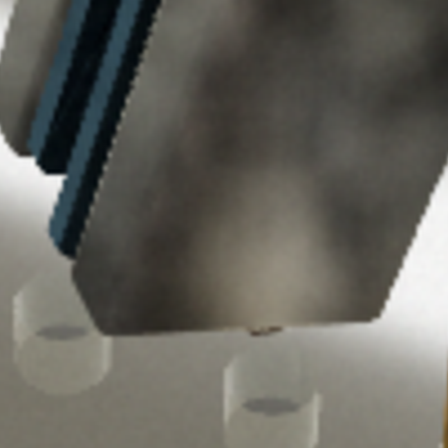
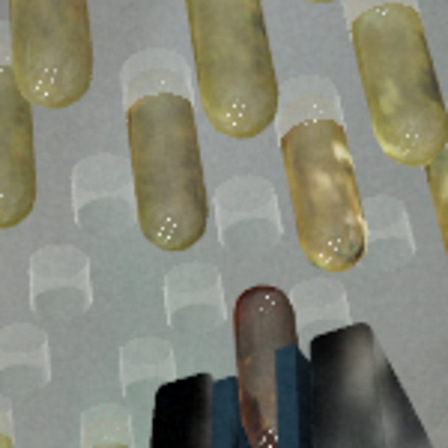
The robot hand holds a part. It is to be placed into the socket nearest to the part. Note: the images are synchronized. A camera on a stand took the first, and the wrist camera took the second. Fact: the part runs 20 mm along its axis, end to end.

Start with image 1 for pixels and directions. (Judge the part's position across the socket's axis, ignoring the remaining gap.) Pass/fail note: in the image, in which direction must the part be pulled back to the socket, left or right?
Right

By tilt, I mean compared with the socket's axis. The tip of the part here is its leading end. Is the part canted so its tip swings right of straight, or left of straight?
Left
